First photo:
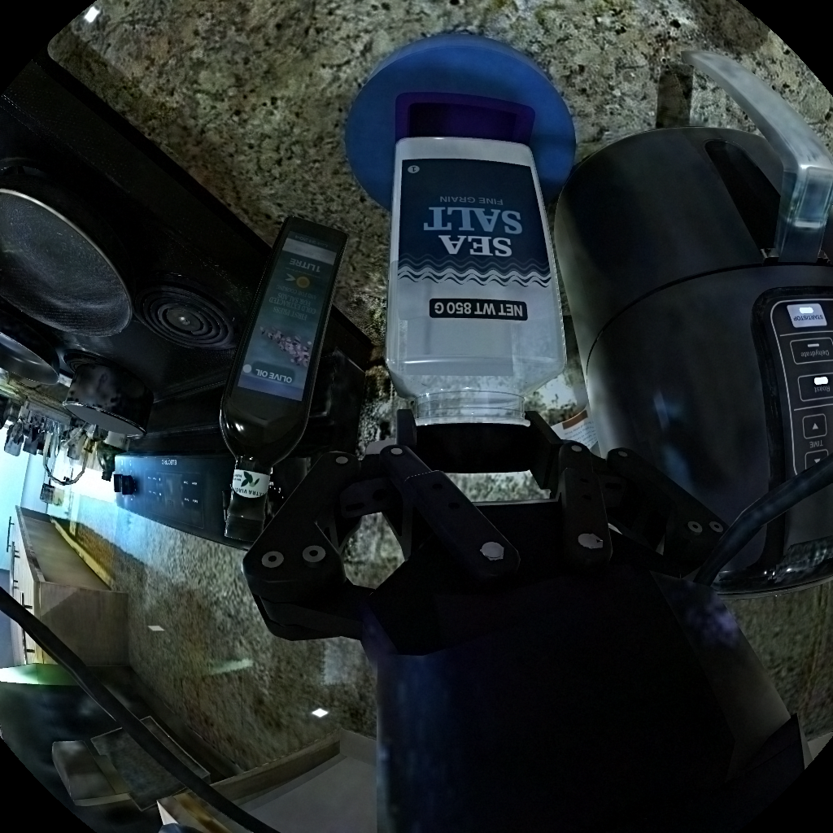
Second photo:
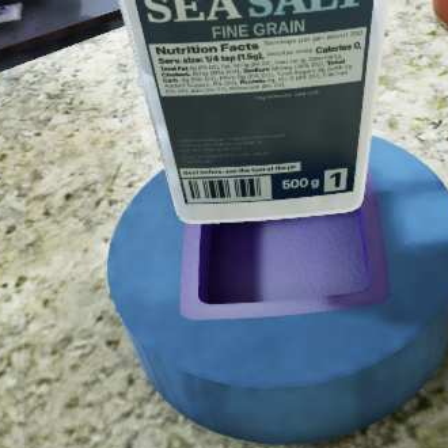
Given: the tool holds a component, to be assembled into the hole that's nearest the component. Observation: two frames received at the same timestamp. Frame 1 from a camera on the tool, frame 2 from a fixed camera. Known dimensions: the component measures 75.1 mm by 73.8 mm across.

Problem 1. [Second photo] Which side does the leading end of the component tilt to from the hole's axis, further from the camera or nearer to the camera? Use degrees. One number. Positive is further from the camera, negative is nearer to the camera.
13
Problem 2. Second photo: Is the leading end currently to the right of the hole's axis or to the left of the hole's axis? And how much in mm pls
Left, 1.3 mm
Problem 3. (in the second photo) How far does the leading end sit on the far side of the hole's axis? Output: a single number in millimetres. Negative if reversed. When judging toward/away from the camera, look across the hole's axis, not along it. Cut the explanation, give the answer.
5.2
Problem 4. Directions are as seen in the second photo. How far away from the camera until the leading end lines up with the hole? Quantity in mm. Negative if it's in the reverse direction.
-5.2
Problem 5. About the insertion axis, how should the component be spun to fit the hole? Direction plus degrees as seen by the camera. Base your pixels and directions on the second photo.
CW 2°
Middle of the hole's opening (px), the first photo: (460, 151)
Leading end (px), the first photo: (459, 179)
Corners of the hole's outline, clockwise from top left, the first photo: (406, 100), (524, 113), (504, 198), (406, 189)
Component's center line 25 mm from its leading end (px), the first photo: (461, 209)
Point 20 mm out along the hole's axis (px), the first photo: (461, 165)
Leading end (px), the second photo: (265, 148)
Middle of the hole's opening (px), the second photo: (281, 235)
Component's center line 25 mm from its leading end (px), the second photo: (262, 106)
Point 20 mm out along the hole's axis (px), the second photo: (276, 203)
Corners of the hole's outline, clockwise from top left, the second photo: (203, 186), (356, 171), (373, 292), (195, 307)
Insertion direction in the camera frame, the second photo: [0.12, 0.63, 0.77]
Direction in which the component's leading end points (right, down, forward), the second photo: [0.05, 0.46, 0.89]
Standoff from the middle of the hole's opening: 46.6 mm
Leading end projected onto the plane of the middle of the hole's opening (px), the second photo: (277, 227)
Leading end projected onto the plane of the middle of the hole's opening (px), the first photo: (459, 145)
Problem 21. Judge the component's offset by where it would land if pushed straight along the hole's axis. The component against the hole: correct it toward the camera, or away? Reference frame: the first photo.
away
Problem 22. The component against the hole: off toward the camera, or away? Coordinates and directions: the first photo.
toward the camera
